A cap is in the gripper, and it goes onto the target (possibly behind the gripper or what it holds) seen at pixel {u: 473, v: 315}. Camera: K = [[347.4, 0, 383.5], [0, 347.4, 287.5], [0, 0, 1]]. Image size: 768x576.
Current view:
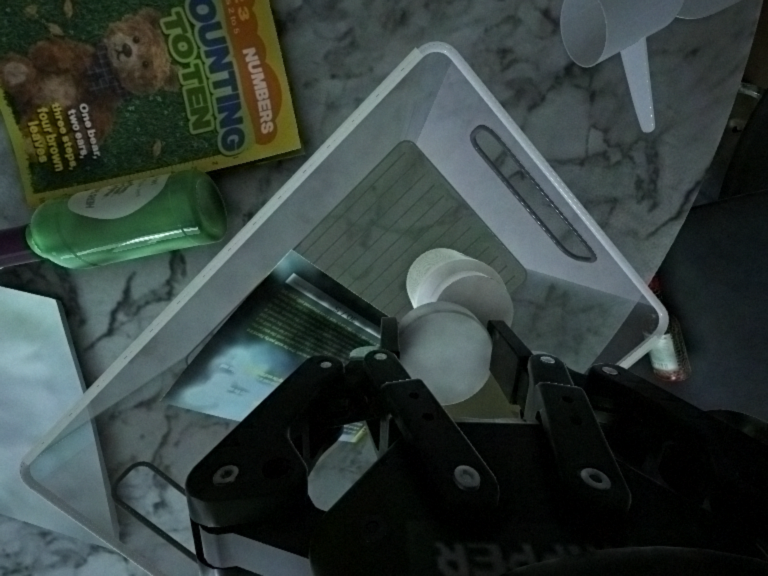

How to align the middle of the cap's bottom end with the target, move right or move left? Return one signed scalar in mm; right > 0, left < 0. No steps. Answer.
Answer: +18.2
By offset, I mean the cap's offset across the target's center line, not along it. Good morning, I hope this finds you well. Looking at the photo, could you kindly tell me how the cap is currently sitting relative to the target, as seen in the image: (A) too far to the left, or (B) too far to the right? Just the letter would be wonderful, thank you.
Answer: A
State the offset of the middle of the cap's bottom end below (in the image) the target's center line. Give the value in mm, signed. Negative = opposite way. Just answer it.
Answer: +14.8
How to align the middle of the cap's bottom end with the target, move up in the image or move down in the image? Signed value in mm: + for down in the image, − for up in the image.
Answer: -14.8
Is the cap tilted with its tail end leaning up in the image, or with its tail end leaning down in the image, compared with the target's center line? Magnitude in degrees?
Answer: Down, 1°
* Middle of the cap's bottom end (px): [438, 346]
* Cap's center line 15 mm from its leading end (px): [443, 359]
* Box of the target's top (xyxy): [433, 275, 513, 353]
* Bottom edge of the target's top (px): [471, 353]
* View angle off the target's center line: 22°
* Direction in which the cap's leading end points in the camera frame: [-0.01, -0.22, 0.98]
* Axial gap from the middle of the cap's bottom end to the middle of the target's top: 4.3 mm
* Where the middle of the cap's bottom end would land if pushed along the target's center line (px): [436, 343]
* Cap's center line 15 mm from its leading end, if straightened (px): [444, 358]
